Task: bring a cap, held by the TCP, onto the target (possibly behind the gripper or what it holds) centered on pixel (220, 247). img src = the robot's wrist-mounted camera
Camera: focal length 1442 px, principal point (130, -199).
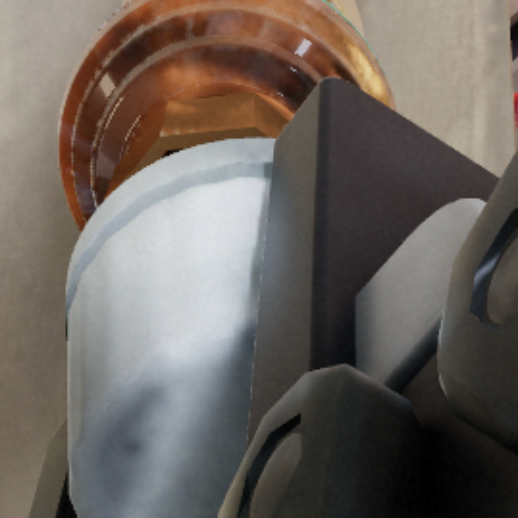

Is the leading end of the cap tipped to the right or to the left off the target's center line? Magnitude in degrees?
Left, 5°
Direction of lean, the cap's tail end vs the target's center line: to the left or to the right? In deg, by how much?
Right, 5°
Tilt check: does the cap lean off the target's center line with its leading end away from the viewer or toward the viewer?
Toward
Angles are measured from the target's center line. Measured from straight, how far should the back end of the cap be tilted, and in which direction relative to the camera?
21°, toward the camera
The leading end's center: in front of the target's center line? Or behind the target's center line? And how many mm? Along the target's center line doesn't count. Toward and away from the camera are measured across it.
In front, 4 mm
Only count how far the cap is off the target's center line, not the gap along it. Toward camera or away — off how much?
4 mm toward the camera.
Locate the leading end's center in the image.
(250, 291)
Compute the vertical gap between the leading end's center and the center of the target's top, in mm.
24 mm
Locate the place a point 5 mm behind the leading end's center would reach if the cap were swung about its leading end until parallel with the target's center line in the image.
(250, 313)
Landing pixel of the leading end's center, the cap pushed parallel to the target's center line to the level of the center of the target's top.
(248, 208)
